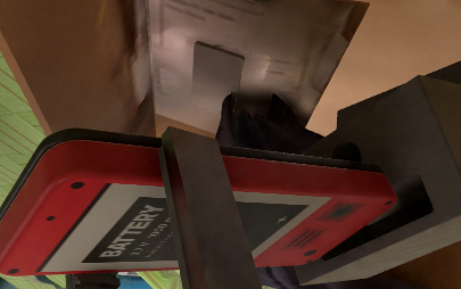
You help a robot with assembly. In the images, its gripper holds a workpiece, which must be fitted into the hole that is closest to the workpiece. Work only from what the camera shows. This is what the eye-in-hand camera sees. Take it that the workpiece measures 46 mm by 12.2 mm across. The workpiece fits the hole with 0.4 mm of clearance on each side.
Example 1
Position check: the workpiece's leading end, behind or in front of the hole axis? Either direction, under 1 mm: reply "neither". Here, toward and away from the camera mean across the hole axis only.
Behind
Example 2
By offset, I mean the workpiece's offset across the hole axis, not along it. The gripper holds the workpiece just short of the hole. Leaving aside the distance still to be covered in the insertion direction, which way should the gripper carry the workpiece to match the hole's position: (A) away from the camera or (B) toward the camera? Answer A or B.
B
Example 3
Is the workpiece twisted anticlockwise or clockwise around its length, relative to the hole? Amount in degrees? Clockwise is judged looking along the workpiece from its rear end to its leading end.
8° anticlockwise
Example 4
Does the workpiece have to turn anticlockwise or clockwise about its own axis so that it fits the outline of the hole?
Clockwise
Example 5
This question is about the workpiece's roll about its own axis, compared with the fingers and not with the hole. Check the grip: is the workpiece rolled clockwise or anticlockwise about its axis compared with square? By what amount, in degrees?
3° clockwise
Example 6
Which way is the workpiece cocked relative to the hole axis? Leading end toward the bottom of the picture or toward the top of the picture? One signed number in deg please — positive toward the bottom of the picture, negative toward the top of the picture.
+2
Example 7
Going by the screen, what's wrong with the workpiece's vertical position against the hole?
It's high
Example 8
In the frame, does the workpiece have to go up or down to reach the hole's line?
It has to go down in the frame.
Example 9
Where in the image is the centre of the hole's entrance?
(367,220)
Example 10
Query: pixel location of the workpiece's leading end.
(347,218)
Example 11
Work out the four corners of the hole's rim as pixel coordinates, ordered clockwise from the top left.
(312,227), (418,171), (434,211), (323,262)
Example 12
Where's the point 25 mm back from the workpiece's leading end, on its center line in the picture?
(294,216)
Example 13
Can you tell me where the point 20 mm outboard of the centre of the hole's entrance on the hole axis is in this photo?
(326,221)
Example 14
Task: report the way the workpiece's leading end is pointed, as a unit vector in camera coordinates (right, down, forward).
[0.79, 0.07, 0.61]
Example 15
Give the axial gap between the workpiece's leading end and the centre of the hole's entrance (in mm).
2.6
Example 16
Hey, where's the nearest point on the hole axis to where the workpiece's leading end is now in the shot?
(362,220)
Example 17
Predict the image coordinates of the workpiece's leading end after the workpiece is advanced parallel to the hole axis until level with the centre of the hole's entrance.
(352,218)
